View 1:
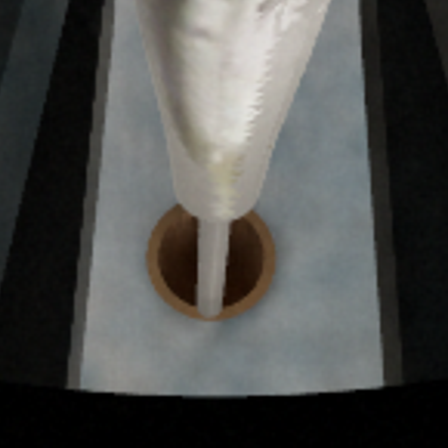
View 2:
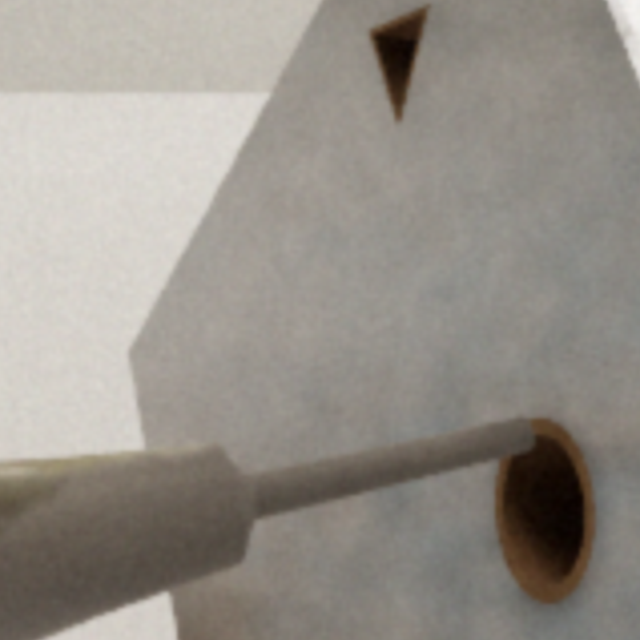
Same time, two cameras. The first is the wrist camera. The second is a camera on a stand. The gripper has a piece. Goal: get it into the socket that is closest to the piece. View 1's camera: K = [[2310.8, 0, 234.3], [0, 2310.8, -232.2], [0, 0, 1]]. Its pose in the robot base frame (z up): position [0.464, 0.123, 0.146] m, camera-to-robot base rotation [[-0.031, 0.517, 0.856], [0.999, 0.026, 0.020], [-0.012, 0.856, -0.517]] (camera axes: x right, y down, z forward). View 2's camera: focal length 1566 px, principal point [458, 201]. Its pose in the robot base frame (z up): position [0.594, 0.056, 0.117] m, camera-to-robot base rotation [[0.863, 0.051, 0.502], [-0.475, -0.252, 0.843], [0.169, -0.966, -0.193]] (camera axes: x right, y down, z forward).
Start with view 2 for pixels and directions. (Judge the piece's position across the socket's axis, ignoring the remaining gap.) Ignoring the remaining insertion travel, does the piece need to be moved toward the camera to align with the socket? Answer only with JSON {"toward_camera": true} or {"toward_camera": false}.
{"toward_camera": false}

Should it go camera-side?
No.

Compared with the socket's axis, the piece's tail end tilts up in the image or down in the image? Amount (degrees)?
down, 10 degrees

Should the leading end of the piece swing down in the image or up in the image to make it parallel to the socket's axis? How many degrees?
down, 10 degrees

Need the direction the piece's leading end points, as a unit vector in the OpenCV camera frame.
[0.88, -0.13, 0.45]

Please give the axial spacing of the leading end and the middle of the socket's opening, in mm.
2.2 mm

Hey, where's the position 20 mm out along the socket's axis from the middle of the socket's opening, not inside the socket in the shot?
[217, 528]

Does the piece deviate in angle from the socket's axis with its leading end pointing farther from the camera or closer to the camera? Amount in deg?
closer, 5 degrees

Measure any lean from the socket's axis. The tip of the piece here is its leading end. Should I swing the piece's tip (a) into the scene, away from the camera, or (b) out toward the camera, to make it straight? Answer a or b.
a

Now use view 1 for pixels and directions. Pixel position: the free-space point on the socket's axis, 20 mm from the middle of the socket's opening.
[217, 165]

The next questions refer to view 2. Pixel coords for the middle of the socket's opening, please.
[542, 509]

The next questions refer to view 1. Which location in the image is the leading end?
[209, 306]

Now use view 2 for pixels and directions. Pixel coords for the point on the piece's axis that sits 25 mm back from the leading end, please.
[87, 534]

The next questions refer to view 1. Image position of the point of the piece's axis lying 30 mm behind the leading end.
[222, 91]

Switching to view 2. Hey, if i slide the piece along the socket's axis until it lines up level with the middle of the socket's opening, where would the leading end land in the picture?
[558, 432]

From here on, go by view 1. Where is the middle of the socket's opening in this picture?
[211, 257]

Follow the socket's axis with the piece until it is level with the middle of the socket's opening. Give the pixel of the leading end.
[208, 314]

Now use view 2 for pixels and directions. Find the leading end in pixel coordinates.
[525, 433]
